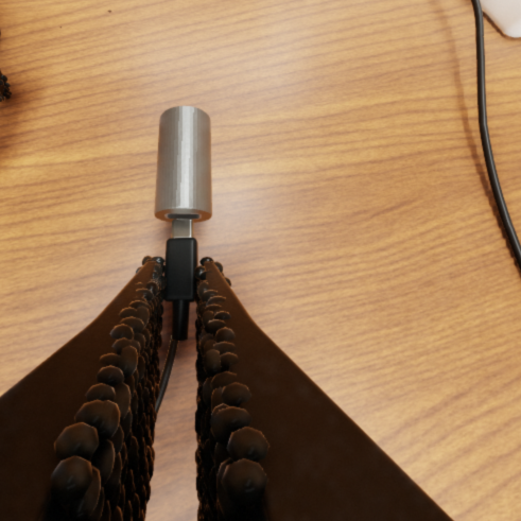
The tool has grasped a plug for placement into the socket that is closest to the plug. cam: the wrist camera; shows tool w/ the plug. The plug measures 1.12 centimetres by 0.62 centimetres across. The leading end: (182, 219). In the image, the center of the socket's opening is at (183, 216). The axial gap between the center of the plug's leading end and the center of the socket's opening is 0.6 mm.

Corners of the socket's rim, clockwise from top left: (166, 213), (199, 214), (199, 218), (167, 218)
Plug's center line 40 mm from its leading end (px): (179, 340)
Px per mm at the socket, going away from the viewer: 0.7
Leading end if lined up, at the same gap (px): (183, 217)
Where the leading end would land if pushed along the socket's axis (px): (182, 217)
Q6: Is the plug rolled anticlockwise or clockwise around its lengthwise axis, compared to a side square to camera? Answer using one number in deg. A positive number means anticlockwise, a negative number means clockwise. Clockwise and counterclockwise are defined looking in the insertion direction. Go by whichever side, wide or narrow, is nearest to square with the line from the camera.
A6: 11
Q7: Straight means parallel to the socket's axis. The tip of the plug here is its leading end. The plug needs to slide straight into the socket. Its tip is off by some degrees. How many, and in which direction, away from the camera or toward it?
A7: 5 degrees, away from the camera.
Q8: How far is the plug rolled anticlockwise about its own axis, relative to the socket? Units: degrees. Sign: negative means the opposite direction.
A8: 9
